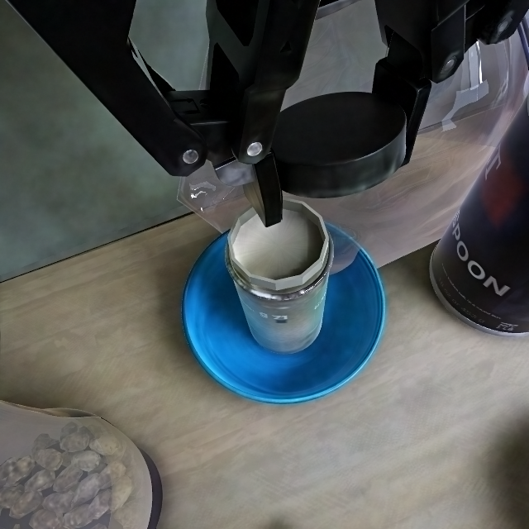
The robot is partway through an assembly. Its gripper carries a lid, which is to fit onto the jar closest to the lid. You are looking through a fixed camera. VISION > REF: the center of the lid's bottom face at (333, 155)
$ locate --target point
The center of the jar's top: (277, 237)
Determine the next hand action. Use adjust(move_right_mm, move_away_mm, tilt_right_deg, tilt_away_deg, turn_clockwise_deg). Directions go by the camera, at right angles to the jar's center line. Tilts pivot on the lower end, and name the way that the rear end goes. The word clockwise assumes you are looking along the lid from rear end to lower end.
adjust(-21.7, -12.9, 9, -15, 0)

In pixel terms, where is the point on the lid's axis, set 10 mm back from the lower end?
(330, 130)

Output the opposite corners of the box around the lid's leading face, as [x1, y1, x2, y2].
[266, 121, 405, 198]

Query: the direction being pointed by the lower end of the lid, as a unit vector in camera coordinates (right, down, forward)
[0.22, 0.68, 0.70]

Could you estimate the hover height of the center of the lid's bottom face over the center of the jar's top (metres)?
0.036 m

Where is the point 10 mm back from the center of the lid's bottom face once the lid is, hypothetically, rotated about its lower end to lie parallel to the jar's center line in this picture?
(335, 135)

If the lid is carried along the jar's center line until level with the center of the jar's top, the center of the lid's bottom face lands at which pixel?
(327, 212)
